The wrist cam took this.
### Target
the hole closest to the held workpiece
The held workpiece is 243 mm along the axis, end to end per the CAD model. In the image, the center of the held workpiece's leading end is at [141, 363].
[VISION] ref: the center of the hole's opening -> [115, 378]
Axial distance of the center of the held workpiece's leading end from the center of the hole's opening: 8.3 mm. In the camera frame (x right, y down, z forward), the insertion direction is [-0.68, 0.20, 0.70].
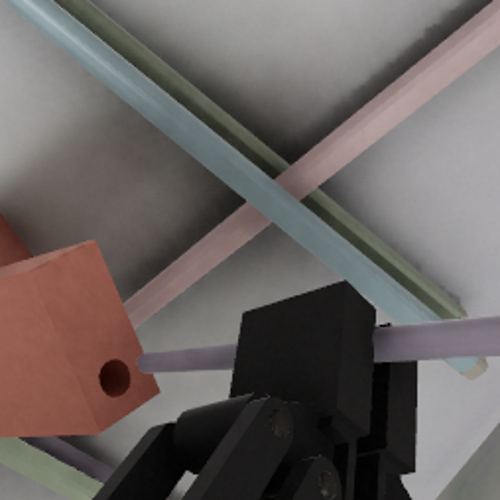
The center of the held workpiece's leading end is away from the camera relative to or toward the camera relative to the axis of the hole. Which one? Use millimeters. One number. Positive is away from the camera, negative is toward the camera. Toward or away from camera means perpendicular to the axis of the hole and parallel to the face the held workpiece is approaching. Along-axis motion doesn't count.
0
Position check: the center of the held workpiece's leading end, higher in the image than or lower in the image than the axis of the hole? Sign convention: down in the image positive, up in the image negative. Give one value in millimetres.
-2
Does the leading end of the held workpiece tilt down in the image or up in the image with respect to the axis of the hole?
Up
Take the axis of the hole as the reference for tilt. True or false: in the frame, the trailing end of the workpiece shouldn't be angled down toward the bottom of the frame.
True
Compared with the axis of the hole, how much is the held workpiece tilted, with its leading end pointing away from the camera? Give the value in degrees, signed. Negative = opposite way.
-6
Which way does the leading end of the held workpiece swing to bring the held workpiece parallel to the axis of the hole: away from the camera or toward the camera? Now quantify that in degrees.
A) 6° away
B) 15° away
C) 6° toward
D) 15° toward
A
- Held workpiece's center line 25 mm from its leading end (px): [249, 354]
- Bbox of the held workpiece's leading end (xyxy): [133, 352, 149, 374]
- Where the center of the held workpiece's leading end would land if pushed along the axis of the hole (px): [114, 366]
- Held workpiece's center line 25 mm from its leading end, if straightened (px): [236, 351]
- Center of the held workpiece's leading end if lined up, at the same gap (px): [142, 375]
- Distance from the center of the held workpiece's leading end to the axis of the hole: 2 mm
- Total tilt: 7°
